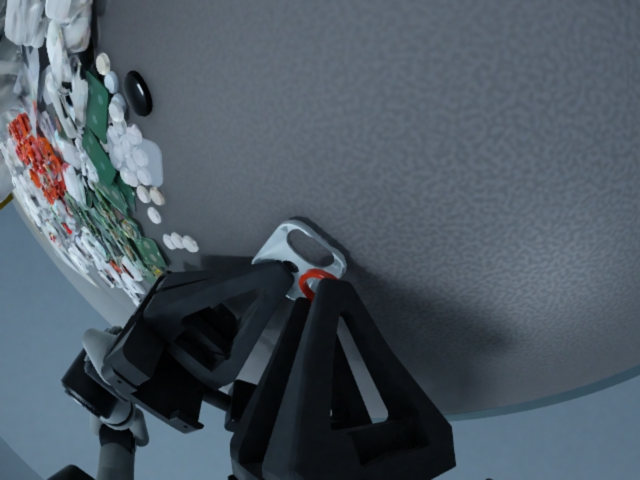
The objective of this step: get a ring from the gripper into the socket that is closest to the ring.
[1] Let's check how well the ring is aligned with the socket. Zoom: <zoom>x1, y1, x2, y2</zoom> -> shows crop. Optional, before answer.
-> <zoom>200, 150, 480, 430</zoom>
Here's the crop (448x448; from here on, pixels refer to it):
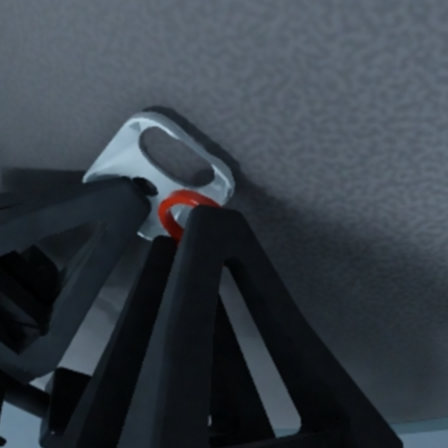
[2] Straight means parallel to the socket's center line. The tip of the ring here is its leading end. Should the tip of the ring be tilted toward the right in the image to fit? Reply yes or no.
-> no
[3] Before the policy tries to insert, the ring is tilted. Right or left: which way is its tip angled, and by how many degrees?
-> Right, 3 degrees
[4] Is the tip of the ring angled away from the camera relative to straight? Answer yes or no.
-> yes
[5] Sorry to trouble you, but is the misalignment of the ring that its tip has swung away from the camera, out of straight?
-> Yes
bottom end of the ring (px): (206, 224)
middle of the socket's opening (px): (149, 188)
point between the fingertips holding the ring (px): (194, 224)
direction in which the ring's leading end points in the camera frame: [0.42, -0.58, 0.69]
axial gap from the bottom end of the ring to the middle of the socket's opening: 6 mm
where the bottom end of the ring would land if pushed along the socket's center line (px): (214, 209)
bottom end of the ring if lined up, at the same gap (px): (140, 202)
